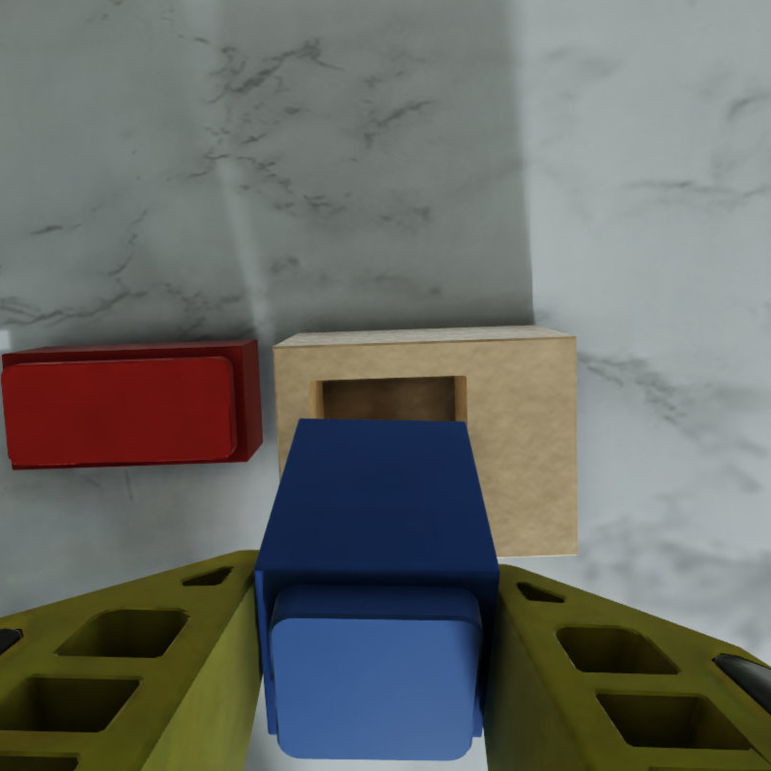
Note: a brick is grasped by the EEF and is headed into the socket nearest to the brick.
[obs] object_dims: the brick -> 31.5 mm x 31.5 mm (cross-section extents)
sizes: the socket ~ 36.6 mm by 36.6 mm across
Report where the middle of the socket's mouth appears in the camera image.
x=390, y=455
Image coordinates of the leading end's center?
x=381, y=489
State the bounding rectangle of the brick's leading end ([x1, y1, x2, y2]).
[298, 417, 466, 553]
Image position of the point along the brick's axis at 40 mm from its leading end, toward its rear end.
x=375, y=671
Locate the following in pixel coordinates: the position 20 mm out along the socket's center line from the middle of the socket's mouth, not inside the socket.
x=390, y=484
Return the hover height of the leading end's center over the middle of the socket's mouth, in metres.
0.0209 m
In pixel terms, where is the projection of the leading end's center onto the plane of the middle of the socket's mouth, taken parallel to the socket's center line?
x=382, y=458
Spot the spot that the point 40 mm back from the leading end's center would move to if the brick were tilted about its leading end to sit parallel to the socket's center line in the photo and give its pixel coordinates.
x=376, y=596
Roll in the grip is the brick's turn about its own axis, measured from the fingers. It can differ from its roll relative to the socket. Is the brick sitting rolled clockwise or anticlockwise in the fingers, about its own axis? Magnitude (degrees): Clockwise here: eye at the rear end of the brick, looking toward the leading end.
Anticlockwise, 1.2°
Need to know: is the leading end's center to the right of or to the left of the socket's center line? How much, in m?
Left, 0.0018 m
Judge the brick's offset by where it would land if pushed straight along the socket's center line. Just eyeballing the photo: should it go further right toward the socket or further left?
It should go further right.
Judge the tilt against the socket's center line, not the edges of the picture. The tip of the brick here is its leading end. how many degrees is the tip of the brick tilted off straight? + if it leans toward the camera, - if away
+16.7°
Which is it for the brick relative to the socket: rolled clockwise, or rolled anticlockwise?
Clockwise
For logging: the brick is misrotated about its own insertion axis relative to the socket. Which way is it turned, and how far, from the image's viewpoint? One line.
clockwise 3.1 degrees
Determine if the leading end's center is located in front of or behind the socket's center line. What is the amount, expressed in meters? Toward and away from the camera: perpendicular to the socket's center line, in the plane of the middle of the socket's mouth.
Behind, 0.0007 m
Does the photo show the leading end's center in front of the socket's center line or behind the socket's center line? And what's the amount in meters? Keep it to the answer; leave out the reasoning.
Behind, 0.0007 m
